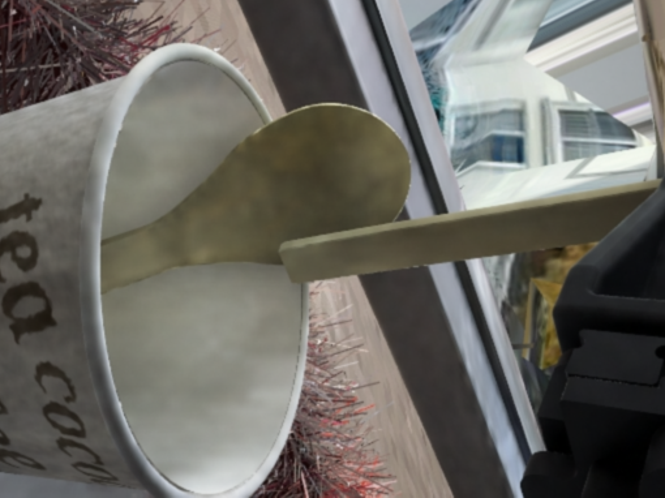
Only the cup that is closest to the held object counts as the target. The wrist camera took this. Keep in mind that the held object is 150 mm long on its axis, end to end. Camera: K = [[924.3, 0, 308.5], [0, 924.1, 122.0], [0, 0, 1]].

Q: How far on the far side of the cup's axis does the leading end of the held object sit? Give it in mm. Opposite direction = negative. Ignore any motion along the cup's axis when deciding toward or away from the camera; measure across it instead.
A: 19.6
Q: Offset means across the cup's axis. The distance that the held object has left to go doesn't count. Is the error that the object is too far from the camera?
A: Yes
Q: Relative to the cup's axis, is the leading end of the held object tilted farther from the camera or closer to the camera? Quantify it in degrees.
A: closer, 3 degrees
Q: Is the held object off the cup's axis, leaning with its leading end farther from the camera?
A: no
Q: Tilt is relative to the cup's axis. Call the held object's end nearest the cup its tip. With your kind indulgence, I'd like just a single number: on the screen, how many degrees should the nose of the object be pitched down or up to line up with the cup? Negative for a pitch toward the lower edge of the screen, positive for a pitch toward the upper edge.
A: +3°
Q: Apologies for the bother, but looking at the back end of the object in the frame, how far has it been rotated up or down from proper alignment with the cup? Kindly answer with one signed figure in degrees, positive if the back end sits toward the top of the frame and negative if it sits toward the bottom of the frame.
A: +3°
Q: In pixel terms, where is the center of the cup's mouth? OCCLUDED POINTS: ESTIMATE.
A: (220, 266)
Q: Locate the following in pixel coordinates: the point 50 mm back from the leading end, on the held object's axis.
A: (523, 224)
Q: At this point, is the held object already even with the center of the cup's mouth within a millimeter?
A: no
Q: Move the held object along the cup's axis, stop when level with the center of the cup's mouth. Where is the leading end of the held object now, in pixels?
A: (263, 265)
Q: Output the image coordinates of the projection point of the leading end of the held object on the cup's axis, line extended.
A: (245, 263)
